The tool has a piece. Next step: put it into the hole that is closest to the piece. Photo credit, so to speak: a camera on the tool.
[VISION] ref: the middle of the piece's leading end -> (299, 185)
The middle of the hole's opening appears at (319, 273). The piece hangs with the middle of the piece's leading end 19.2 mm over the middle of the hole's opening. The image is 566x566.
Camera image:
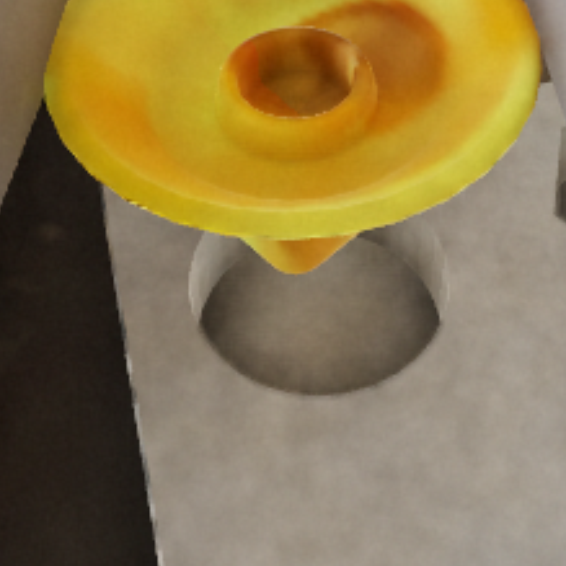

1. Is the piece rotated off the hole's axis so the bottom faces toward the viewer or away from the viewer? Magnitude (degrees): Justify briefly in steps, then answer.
If it were straight, the piece would be seen about 40° from end-on
It's seen about 41° from end-on
Its back end leans 41 - 40 = 1° away from the viewer, so its bottom points toward the viewer
Final answer: toward, 1 deg
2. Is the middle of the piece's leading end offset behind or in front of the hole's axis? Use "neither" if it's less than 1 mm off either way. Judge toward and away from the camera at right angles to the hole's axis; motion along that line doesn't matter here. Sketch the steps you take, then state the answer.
Bottom at (299, 185), hole at (319, 273)
Gap along the axis ≈ 19.2 mm
Pushed straight in, it lands at (302, 315)
Its miss has a component of 41.2 px toward the viewer
Scale that way ≈ 8.69 px/mm
Offset = 41.2 / 8.69 = 4.7 mm
Final answer: in front
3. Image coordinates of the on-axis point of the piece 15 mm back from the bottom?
(295, 53)
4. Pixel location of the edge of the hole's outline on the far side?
(317, 173)
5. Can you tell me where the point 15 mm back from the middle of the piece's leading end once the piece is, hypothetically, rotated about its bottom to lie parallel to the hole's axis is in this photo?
(296, 56)
